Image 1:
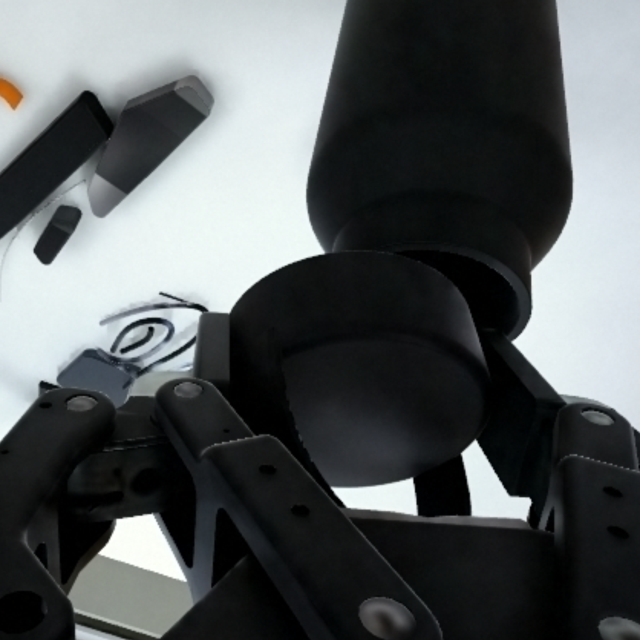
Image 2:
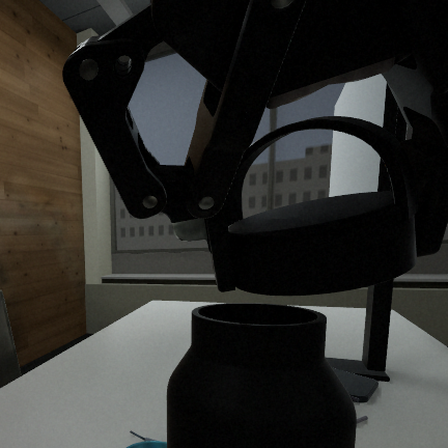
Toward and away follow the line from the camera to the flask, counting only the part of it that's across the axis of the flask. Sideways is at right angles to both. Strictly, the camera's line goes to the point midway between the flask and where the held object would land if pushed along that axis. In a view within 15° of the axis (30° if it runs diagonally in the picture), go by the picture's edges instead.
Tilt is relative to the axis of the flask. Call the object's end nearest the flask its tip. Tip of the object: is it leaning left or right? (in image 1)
Left.

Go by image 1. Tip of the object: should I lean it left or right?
Right.

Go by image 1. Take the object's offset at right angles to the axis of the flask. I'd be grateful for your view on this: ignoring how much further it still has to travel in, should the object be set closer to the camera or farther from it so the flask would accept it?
farther

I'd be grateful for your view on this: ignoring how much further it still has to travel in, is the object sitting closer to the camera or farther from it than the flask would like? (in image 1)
closer

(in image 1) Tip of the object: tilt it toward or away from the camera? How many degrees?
Toward, 7.3°

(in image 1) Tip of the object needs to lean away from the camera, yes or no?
No

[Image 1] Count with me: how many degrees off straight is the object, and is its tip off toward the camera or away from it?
7.3 degrees, away from the camera.

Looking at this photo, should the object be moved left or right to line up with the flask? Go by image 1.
It should be moved right.
